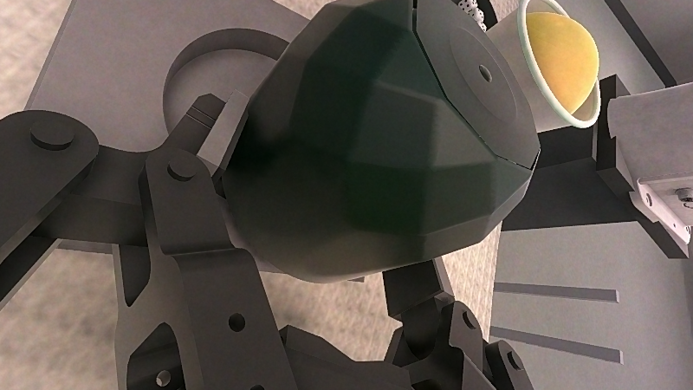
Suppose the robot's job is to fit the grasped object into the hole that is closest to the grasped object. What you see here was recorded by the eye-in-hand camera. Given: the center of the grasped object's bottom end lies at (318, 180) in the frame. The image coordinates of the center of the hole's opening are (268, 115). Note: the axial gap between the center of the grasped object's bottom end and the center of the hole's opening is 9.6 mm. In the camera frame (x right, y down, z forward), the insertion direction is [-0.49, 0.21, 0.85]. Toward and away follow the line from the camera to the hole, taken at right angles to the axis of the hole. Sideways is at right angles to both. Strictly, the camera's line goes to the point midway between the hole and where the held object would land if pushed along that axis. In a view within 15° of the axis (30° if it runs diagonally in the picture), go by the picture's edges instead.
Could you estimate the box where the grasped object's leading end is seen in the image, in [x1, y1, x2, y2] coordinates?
[219, 94, 389, 283]
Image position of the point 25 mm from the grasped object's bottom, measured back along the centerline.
(361, 152)
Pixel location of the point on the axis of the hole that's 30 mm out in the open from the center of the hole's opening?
(302, 79)
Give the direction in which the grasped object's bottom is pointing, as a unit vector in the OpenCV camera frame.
[-0.55, 0.36, 0.75]
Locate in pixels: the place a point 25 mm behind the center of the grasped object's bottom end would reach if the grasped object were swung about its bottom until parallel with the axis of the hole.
(357, 163)
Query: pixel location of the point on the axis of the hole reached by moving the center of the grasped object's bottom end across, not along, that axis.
(277, 105)
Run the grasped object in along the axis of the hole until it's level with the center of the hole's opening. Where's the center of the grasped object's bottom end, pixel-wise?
(307, 185)
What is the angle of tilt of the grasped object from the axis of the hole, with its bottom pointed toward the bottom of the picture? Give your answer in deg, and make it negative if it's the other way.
4
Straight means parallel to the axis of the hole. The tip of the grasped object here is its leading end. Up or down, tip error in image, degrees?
Down 4°
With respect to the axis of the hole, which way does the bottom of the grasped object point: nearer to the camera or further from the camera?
nearer
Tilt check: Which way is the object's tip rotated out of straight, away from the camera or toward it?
The tip is rotated 10° toward the camera.
